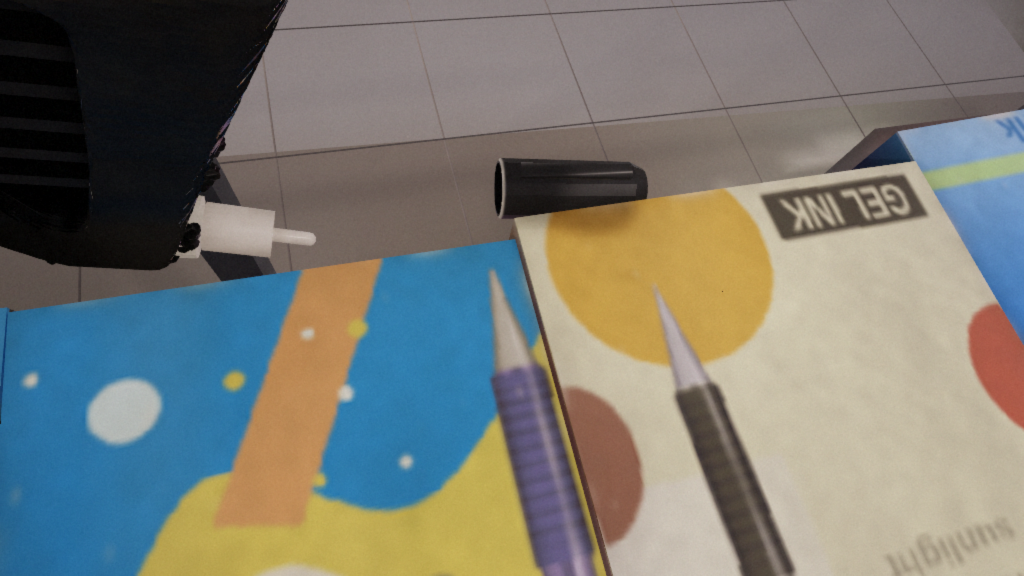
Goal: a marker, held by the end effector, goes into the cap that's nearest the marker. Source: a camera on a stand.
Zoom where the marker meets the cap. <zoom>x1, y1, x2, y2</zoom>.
<zoom>190, 50, 600, 460</zoom>
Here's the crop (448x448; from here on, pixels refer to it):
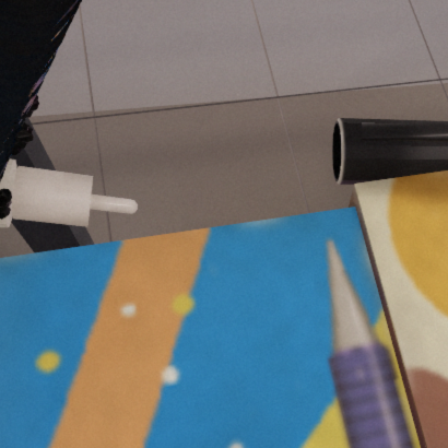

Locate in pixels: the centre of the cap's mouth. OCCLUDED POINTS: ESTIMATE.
(336, 151)

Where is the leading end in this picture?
(137, 207)

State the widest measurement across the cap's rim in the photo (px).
57

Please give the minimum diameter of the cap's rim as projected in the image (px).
8

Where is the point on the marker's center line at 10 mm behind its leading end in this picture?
(64, 198)

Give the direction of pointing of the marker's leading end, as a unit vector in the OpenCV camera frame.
[0.92, 0.10, 0.38]

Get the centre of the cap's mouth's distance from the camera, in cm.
9.9 cm

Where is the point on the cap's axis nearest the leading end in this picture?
(135, 149)

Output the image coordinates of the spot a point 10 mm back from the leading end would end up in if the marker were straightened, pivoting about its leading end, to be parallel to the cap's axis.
(66, 208)

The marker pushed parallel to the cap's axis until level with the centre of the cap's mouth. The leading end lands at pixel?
(337, 205)

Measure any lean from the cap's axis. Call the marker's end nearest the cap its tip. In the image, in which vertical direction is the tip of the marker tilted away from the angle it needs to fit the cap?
Down

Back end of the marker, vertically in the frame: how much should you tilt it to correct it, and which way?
8°, down

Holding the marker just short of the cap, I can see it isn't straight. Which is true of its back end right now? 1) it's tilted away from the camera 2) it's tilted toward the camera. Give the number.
2

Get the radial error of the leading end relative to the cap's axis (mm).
8.5
